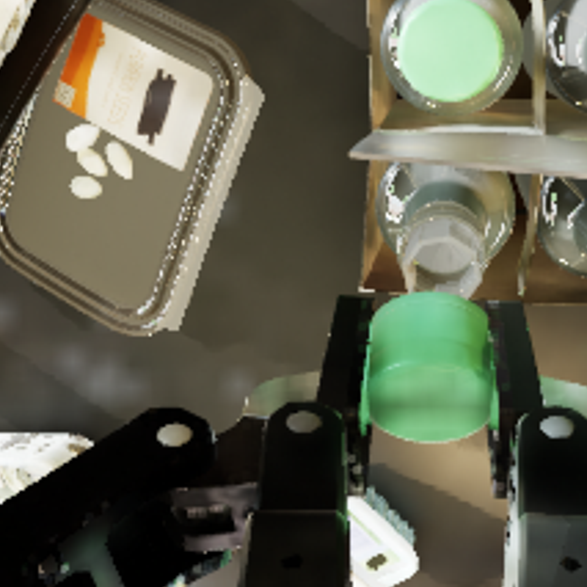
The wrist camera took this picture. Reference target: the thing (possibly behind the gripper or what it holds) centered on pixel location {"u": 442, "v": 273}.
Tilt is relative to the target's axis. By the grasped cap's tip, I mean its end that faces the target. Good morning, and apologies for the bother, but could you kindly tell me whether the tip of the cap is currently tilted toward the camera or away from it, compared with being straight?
Toward

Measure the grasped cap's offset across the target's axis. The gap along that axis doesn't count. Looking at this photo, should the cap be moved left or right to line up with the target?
It should be moved right.
